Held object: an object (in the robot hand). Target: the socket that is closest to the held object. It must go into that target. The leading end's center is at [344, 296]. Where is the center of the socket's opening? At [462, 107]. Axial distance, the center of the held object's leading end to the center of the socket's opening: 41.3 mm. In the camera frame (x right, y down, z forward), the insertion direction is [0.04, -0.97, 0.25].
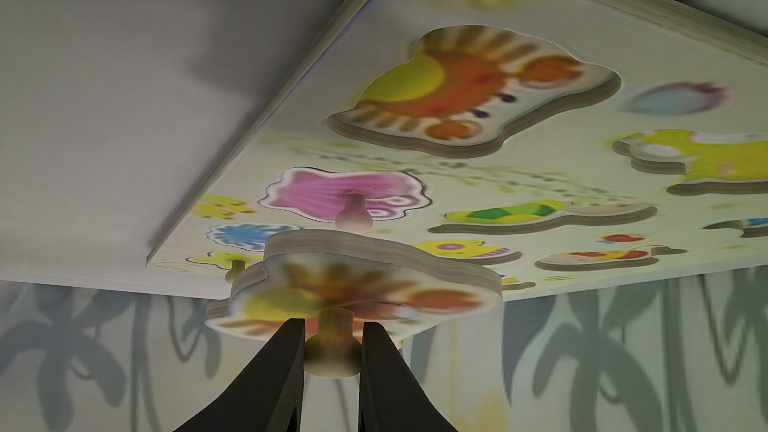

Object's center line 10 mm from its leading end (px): [340, 348]
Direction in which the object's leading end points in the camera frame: [0.04, -0.90, 0.43]
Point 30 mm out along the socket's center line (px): [461, 246]
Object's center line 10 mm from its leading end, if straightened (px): [340, 349]
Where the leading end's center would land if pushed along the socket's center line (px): [355, 99]
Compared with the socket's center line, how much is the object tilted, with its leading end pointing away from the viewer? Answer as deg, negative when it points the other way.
11
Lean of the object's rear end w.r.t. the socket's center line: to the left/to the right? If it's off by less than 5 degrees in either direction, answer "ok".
ok
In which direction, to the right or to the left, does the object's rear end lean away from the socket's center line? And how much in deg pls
0 degrees
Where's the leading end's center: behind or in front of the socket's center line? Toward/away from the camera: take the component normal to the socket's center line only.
In front
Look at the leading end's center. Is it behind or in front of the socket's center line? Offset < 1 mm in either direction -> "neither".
In front
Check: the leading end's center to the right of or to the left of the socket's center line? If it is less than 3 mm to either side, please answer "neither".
Left
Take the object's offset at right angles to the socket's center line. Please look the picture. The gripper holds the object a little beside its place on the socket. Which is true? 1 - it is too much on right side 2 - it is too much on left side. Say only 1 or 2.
2
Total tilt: 11 degrees
